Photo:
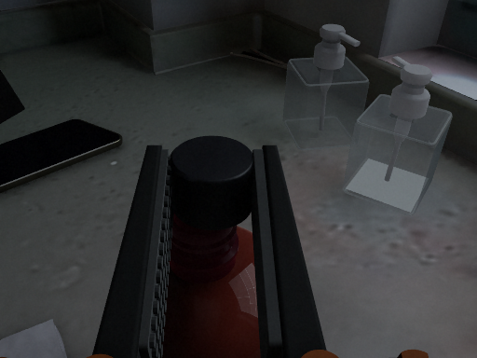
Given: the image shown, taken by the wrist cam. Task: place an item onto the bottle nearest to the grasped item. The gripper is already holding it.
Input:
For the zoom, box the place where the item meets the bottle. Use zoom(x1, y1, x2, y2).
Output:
zoom(100, 90, 280, 270)
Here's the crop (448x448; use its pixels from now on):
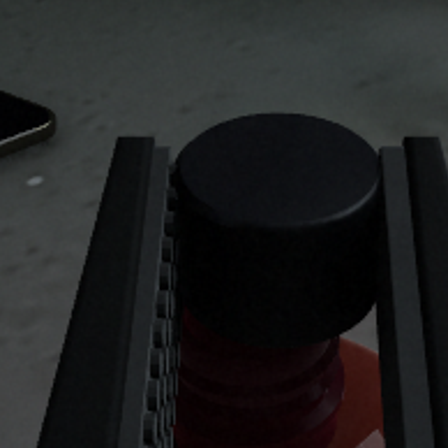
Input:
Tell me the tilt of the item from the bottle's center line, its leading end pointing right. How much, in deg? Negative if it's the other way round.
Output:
-1
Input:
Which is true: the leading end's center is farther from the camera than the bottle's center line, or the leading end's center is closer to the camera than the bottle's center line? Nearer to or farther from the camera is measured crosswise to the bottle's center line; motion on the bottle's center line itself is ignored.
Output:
closer
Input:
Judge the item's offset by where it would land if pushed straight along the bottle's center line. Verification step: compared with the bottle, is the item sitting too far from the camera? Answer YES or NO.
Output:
NO
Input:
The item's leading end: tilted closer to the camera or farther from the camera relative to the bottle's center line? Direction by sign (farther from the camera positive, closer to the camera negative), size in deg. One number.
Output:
0
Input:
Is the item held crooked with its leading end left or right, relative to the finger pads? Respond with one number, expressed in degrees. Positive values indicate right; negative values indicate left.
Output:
0
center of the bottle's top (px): (250, 307)
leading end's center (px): (280, 283)
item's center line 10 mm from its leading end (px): (280, 221)
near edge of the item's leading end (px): (283, 350)
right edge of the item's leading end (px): (379, 280)
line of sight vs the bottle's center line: 49 deg
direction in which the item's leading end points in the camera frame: [-0.03, 0.81, 0.59]
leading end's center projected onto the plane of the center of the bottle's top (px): (280, 315)
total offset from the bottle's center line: 5 mm
